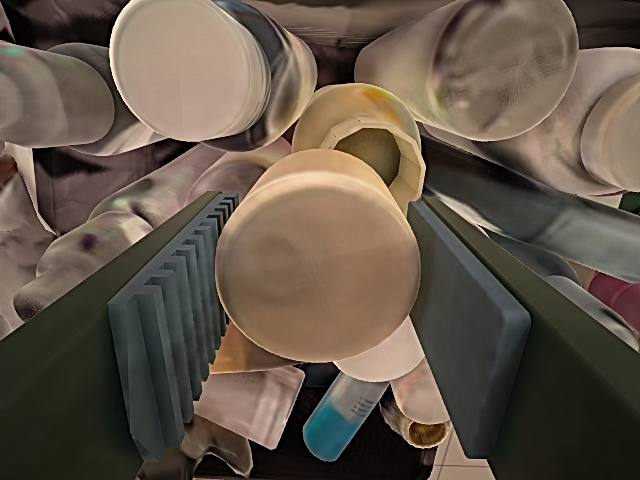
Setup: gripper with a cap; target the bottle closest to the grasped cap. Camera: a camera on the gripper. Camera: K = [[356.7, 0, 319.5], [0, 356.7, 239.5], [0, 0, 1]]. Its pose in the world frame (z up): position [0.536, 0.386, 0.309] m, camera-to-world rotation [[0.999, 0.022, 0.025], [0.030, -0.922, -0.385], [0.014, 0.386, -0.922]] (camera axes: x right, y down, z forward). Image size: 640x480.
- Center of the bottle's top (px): (371, 178)
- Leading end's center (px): (320, 224)
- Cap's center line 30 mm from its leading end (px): (320, 276)
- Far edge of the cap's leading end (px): (342, 286)
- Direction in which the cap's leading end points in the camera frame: [0.00, -0.37, 0.93]
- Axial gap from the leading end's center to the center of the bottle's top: 20.9 mm
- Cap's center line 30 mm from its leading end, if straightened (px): (323, 279)
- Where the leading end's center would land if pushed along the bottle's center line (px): (319, 201)
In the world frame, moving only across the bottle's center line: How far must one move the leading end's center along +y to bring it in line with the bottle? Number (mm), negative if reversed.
+8.0
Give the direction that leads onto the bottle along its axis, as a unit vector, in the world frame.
[0.00, 0.00, -1.00]
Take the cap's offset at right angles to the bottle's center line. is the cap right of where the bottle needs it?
no
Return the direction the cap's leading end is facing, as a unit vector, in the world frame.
[0.02, -0.02, -1.00]
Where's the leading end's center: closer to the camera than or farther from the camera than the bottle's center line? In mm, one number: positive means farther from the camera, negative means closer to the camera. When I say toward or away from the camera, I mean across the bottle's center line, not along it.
+2.0
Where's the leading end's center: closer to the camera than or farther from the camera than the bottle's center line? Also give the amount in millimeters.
Farther, 2.0 mm
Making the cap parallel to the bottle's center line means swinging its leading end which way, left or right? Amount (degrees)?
Left, 0.6 degrees
